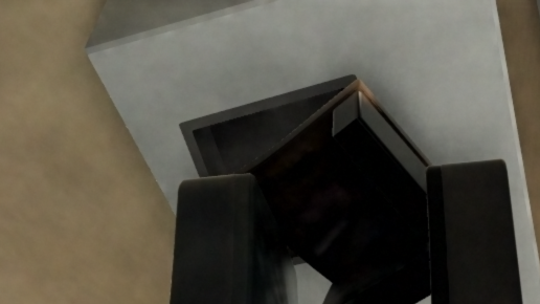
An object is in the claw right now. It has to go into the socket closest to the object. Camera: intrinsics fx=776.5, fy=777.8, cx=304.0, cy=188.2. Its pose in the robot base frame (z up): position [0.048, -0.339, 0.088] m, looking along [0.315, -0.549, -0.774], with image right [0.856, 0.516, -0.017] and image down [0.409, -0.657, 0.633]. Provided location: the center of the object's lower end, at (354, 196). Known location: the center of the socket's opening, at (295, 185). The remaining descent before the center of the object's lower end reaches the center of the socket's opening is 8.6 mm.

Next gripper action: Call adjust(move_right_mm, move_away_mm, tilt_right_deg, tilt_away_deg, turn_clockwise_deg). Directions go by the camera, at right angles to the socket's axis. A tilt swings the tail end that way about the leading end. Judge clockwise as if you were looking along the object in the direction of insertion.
adjust(-6.5, 5.4, 2, 6, 23)
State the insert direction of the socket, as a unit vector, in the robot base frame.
[0.00, 0.00, -1.00]
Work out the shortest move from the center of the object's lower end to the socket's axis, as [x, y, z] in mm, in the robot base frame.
[-2.6, -8.0, 0.0]
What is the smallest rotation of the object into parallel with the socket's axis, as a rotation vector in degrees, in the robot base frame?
[4, 4, 0]
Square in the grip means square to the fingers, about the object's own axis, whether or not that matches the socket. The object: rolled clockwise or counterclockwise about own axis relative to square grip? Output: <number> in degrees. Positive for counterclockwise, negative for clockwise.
30
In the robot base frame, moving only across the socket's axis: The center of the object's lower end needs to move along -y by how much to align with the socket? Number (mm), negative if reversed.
8.0
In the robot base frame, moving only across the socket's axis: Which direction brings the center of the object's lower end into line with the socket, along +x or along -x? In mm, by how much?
-x, 2.6 mm
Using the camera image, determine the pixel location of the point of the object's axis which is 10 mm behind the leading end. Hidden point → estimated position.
(355, 257)
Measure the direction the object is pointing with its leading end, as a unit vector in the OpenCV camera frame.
[0.05, -0.55, 0.83]
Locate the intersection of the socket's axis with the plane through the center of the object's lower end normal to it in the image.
(293, 235)
